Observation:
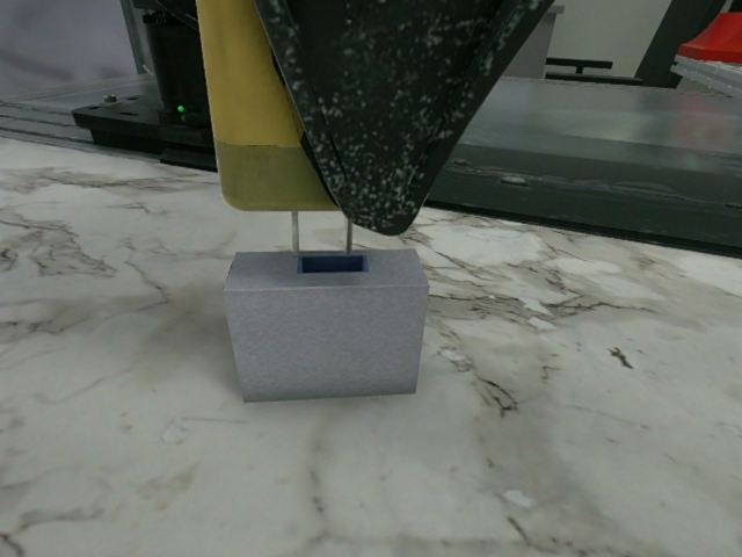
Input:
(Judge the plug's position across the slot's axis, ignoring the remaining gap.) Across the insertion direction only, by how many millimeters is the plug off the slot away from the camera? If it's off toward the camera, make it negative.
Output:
+2.3 mm
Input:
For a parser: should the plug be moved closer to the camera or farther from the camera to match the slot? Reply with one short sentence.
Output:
It should be moved closer to the camera.
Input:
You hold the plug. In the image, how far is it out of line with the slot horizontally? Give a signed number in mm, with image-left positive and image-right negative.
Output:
+2.6 mm
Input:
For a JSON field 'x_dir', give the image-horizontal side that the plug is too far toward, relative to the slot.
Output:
left
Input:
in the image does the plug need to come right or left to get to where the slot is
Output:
right
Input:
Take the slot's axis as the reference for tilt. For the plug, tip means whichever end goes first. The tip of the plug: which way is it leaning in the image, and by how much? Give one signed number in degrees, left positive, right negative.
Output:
2.1°
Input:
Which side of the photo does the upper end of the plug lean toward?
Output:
The right.
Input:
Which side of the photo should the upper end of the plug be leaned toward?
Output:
The left.
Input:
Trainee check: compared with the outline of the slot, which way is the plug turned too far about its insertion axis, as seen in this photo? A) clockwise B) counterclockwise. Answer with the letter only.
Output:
B
